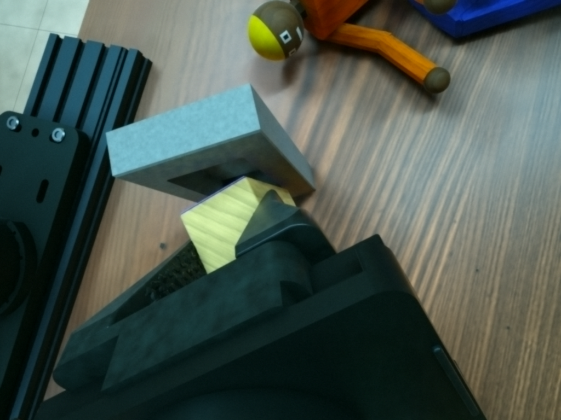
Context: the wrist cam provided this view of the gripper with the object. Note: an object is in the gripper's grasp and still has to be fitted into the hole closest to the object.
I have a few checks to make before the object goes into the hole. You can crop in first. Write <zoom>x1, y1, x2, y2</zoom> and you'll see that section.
<zoom>80, 30, 340, 290</zoom>
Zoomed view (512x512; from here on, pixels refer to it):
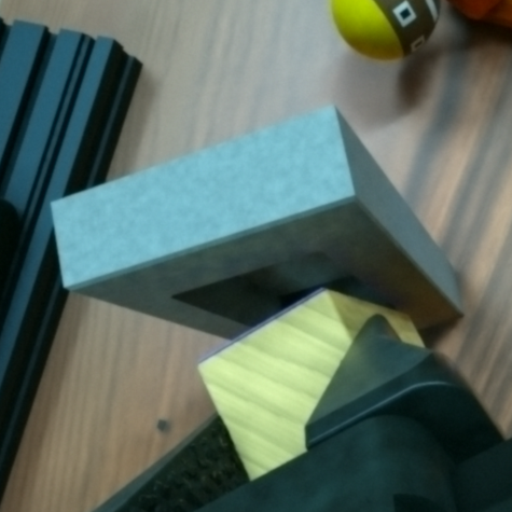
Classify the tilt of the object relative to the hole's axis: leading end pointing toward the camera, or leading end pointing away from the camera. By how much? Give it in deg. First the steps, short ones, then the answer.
Leading end at [316, 333]
10 mm back along its center line: [334, 370]
If it were straight, that would be at [324, 374]
The difference has a component of 0.0 px toward the camera
At about 0.74 px/mm, that's 0.0 / 0.74 = 0.0 mm
Its tail end leans asin(0.0 / 10) = 0° that way
Answer: 0°
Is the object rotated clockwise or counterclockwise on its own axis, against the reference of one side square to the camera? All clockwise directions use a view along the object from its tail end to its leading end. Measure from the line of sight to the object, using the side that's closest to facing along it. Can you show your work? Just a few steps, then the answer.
Across its leading end, its midline runs from [261, 364] to [373, 300]
Square to the camera, that would run from [254, 362] to [376, 303]
So it's rolled about 17° counterclockwise
Answer: counterclockwise
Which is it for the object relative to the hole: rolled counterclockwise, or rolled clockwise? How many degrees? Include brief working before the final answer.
Across its leading end, its midline runs from [261, 364] to [373, 300]
Matched to the hole, that would run from [259, 364] to [374, 300]
So it's rolled about 3° counterclockwise
Answer: counterclockwise, 3°
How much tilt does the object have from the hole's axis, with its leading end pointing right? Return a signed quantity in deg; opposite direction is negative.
-14
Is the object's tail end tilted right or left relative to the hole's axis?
right
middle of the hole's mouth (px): [301, 304]
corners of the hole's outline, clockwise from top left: [167, 296], [320, 250], [399, 309], [289, 341]
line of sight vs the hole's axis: 75°
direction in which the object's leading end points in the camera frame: [-0.45, -0.88, 0.15]
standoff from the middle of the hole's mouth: 7.5 mm
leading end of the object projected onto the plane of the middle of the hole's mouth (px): [309, 302]
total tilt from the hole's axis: 14°
